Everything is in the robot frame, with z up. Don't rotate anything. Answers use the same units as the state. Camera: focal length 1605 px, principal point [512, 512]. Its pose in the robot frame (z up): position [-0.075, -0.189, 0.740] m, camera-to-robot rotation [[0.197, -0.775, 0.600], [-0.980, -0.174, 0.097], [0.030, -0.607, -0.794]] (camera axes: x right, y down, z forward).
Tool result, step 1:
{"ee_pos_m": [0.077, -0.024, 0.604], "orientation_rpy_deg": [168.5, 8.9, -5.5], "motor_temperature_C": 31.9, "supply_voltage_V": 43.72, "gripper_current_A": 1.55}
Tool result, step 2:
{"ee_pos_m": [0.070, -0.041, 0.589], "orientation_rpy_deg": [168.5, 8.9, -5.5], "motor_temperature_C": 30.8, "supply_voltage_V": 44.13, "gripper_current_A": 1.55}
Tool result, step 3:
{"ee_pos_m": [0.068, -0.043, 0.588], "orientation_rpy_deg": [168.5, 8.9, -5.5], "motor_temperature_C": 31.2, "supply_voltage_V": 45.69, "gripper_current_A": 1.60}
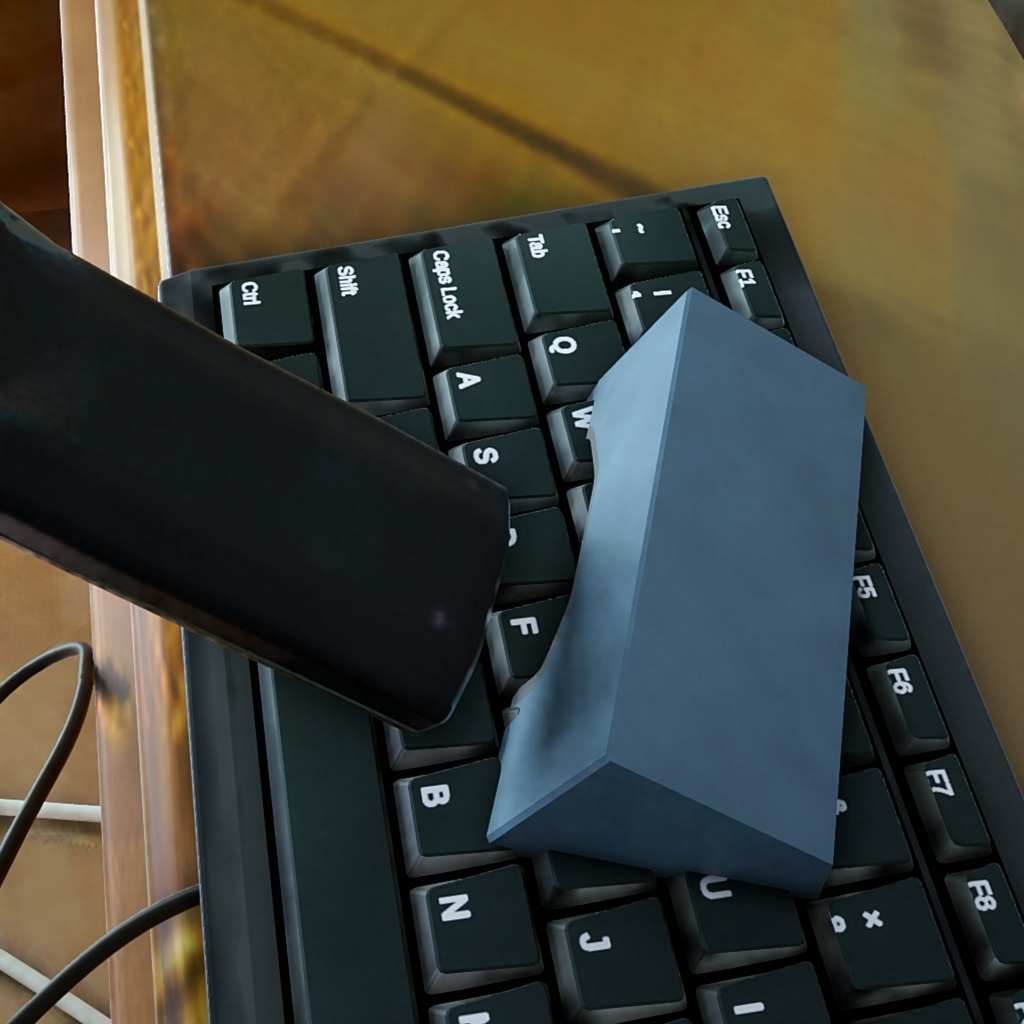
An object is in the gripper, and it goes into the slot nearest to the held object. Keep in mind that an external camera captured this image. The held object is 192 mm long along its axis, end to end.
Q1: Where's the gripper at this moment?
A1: [0.068, -0.043, 0.588]

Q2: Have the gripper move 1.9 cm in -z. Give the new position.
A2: [0.068, -0.043, 0.569]

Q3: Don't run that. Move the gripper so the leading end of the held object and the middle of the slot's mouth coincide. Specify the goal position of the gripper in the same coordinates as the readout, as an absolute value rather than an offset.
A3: [0.089, -0.052, 0.578]

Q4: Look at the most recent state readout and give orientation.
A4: [168.5, 8.9, -5.5]

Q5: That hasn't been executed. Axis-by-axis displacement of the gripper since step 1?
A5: [-0.009, -0.019, -0.016]
